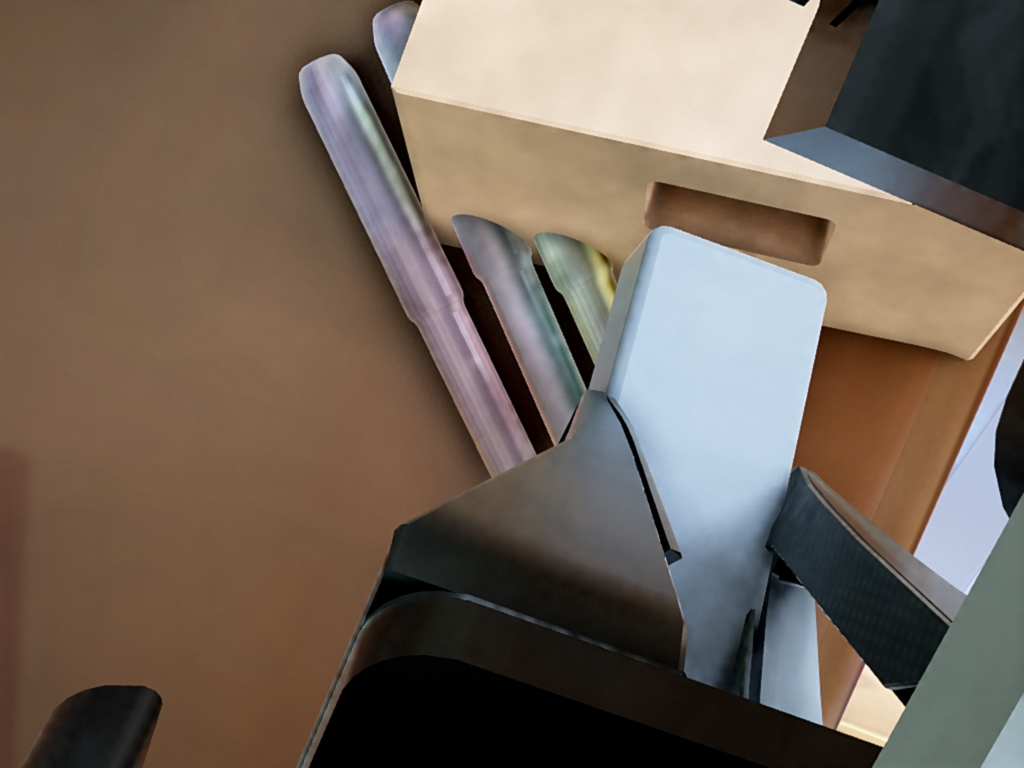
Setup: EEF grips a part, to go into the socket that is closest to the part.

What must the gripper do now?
Roll the part 16° counterclockwise, as seen from its tail end. Move the part 4.6 mm to the far side. Then push it straight in.

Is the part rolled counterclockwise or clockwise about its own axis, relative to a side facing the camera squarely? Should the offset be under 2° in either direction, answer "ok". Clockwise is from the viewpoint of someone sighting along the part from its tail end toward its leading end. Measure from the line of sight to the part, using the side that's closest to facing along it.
clockwise

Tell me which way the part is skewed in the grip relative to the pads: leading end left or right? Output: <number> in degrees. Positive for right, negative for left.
-2

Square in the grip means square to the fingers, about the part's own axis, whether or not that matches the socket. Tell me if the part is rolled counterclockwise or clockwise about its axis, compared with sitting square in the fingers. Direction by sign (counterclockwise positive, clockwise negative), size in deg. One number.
0
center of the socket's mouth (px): (735, 224)
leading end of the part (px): (725, 268)
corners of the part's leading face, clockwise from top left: (657, 217), (832, 281), (787, 315), (624, 256)
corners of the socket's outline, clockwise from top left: (647, 179), (838, 221), (818, 267), (642, 227)
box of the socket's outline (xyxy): [642, 179, 838, 267]
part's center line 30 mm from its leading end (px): (676, 470)
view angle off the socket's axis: 62°
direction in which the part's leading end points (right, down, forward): [0.27, -0.91, 0.32]
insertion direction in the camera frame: [0.27, -0.91, 0.32]
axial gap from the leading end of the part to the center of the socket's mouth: 9.4 mm
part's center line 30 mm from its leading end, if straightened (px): (675, 471)
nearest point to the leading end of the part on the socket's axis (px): (721, 282)
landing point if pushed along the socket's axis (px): (740, 209)
